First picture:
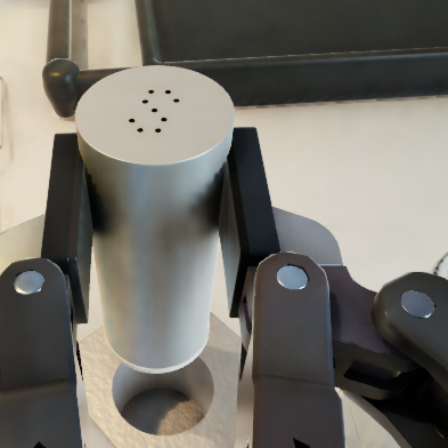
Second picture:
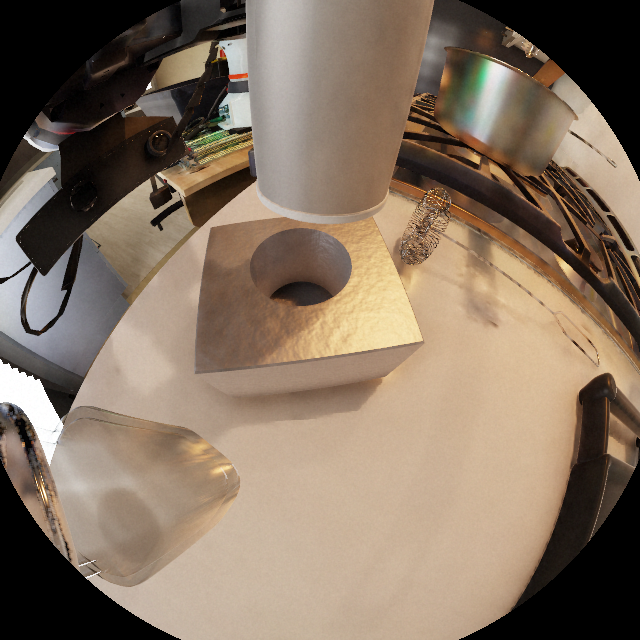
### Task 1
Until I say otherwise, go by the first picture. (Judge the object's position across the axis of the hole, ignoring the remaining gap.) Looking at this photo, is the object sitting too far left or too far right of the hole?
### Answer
It's sitting too far left.

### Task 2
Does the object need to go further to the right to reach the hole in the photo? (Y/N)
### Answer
Y

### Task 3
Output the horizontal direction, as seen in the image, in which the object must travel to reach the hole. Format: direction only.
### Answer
right

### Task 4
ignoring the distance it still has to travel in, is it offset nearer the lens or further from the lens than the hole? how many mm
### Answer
further from the lens, 4.9 mm

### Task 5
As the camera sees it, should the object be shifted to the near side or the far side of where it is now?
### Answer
the near side

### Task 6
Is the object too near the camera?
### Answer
No
